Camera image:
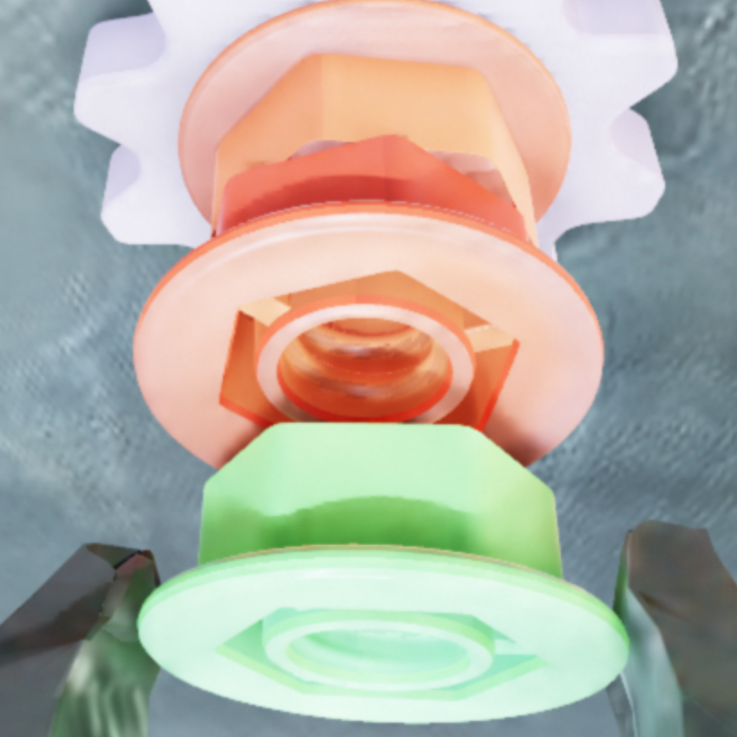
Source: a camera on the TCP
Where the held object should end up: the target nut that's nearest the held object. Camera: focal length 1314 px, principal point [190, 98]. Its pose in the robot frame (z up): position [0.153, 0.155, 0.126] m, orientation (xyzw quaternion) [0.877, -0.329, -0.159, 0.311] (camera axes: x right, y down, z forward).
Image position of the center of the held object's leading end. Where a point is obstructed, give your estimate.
[375, 489]
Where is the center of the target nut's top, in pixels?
[364, 381]
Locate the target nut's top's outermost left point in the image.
[133, 382]
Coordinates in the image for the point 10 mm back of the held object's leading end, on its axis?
[377, 622]
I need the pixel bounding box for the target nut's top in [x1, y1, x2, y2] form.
[135, 218, 605, 510]
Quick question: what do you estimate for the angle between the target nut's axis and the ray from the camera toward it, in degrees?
53
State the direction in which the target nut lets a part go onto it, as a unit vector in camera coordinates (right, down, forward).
[0.07, -0.65, 0.76]
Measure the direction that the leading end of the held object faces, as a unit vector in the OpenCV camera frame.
[0.08, -0.78, 0.63]
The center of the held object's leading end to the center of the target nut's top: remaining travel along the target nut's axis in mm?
3.3 mm
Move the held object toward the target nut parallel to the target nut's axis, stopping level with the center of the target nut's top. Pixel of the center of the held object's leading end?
[374, 453]
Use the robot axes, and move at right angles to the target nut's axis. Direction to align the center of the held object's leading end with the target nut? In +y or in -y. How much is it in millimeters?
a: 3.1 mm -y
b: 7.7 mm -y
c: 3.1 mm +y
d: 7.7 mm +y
d
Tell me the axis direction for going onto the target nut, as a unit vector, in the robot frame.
[0.00, 0.00, -1.00]
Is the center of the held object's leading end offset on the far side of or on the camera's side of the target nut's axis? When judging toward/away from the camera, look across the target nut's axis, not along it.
Far side
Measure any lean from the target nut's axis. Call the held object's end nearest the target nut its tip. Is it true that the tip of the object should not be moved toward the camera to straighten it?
Yes
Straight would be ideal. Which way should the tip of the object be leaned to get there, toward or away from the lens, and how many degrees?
Away from the lens, 10°
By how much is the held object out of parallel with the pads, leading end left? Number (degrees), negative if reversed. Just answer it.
0
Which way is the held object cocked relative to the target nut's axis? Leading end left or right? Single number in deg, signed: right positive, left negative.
+1
